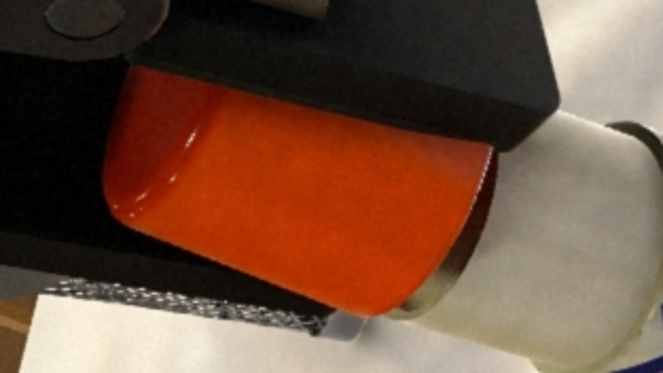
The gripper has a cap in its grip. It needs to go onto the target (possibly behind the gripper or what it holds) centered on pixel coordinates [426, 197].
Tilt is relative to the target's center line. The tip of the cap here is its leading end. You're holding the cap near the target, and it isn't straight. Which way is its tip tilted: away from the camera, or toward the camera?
toward
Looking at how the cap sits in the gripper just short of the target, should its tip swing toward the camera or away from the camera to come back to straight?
Its tip should swing 3° away from the camera.
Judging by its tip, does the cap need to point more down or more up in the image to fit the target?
up
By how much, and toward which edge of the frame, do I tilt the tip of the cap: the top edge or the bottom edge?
4° toward the top edge
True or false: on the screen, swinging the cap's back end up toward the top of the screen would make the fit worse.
True
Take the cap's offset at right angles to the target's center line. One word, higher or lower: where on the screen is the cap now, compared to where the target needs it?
higher
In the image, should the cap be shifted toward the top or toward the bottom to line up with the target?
Toward the bottom
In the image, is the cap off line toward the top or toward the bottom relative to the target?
Toward the top
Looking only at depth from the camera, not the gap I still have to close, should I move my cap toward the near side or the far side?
Toward the far side.
